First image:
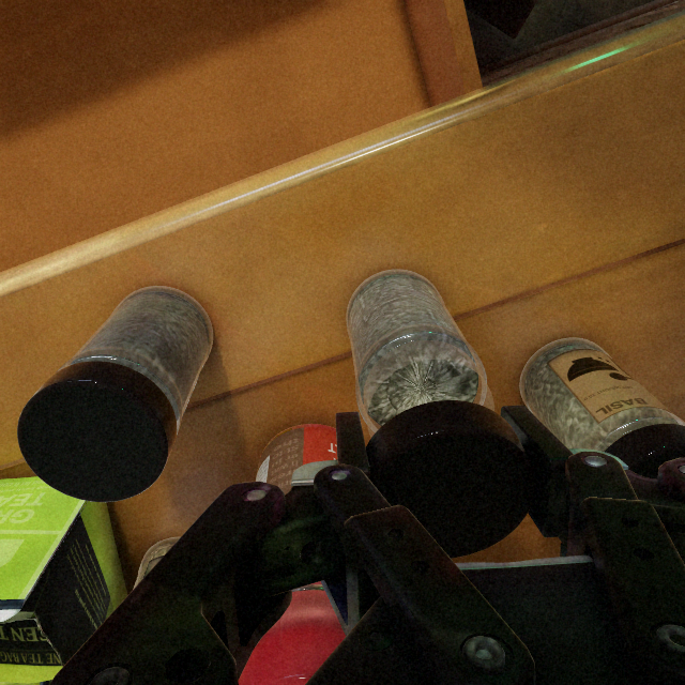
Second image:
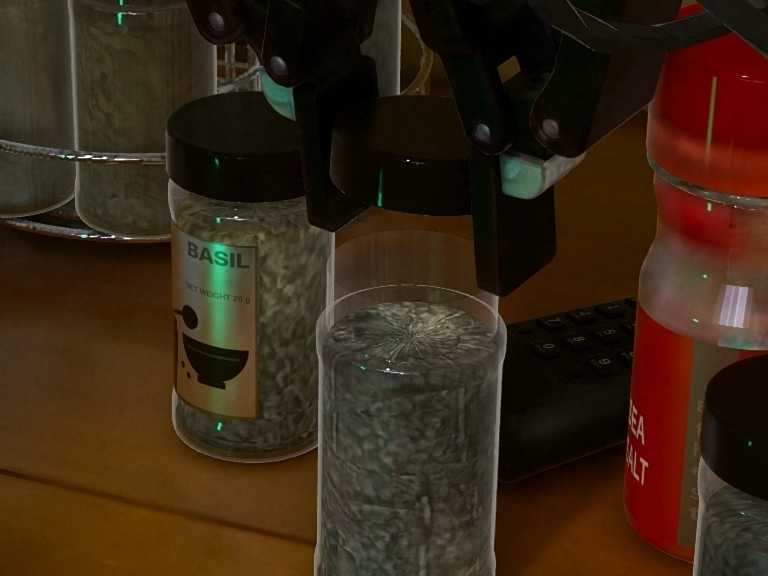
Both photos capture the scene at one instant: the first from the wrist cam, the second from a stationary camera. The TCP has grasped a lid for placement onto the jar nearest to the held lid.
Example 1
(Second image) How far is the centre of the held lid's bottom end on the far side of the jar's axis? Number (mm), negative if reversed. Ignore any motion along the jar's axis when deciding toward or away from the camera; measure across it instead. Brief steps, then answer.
The second image: leading end at [428, 179], jar at [411, 323]
The first image: leading end at [440, 466], jar at [422, 394]
Let g be the gap along the axis, d the offset away from the second image's camera, and s the offset to the right in the second image
s ≈ 2.9 mm
In the second image it looks 32.5 mm out along the axis: 0.89 g + 0.45 d = 32.5
In the first image it looks 20.5 mm out along the axis: 0.52 g + 0.81 d + 0.28 s = 20.5
Solving: g = 35.9 mm, d = 1.3 mm
Final answer: 1.3
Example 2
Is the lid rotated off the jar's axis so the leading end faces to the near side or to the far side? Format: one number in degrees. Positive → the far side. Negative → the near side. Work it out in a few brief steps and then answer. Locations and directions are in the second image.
If it were straight, the lid would be seen about 66° from end-on
It's seen about 69° from end-on
Its rear end leans 69 - 66 = 3° to the far side, so its leading end points to the near side
Final answer: -3
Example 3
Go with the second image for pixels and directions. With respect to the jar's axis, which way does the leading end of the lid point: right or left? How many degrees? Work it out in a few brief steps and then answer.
Leading end at [428, 179]
10 mm back along its center line: [431, 138]
If it were straight, that would be at [429, 139]
The difference has a component of 2.0 px right
At about 4.46 px/mm, that's 2.0 / 4.46 = 0.4 mm
Its rear end leans asin(0.4 / 10) = 2° that way, so its leading end points left
Final answer: 2 degrees left
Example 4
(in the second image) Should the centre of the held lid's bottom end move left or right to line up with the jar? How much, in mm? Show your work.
Leading end at [428, 179], jar at [411, 323]
Gap along the axis ≈ 35.6 mm
Pushed straight on, it lands at [424, 320]
Its miss has a component of 12.4 px right
Scale that way ≈ 4.31 px/mm
Offset = 12.4 / 4.31 = 2.9 mm
Final answer: 2.9 mm left
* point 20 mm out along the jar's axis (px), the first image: [434, 426]
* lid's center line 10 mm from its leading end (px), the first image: [448, 492]
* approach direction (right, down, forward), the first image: [-0.05, -0.41, 0.91]
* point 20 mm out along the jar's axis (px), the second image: [413, 245]
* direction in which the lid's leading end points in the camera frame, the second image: [-0.07, 0.92, 0.39]
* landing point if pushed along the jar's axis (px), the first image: [418, 402]
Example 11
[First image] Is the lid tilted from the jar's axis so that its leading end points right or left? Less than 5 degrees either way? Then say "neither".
neither
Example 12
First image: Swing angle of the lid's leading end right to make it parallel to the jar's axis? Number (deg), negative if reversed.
-1
